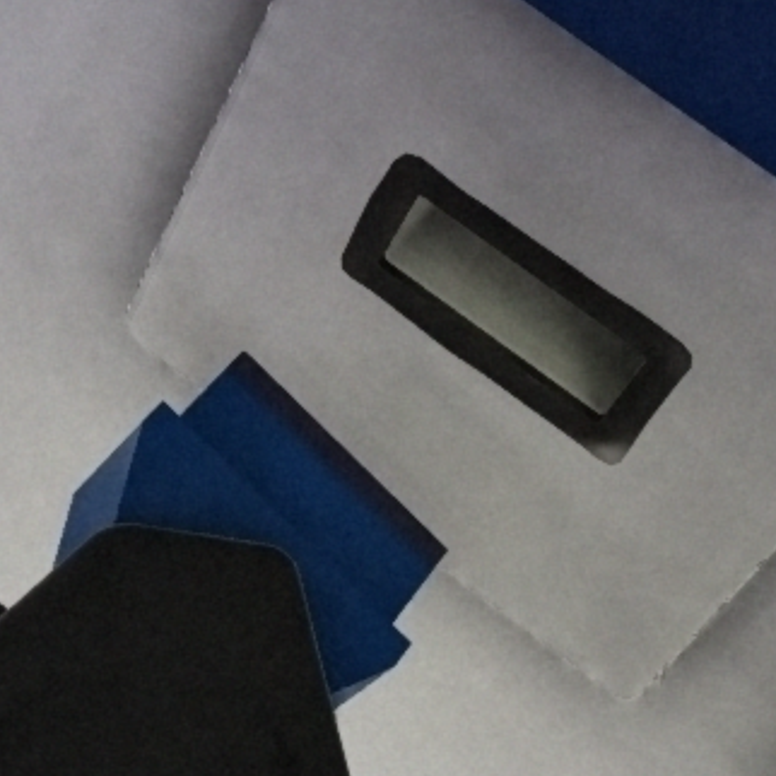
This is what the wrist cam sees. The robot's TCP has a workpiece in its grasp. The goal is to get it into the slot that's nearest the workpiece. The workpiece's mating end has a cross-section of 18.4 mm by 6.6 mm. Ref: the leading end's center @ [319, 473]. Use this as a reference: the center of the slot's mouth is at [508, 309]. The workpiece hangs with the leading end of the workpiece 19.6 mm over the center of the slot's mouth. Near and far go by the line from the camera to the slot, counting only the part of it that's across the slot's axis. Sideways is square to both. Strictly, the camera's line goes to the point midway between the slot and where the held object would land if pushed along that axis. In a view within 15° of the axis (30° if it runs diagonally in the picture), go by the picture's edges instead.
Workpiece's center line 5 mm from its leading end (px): [283, 516]
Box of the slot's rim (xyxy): [374, 191, 649, 425]
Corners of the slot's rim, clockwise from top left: [417, 191], [649, 357], [597, 425], [374, 263]
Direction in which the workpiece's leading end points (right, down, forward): [0.51, -0.55, 0.67]
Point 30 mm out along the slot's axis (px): [301, 554]
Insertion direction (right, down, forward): [0.52, -0.55, 0.66]
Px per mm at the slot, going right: 14.4
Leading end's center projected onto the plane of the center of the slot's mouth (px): [450, 324]
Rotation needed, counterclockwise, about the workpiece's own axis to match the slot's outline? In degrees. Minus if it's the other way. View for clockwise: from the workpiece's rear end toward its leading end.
12
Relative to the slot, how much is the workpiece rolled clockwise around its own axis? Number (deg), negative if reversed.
12
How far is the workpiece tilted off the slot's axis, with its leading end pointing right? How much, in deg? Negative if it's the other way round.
0
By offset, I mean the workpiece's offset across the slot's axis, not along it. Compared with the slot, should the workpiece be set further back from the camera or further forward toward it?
Further forward
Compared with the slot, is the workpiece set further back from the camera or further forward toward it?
Further back
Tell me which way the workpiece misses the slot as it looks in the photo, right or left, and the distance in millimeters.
Left, 2.4 millimeters
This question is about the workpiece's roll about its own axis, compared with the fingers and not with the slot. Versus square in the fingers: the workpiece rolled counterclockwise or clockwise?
Clockwise
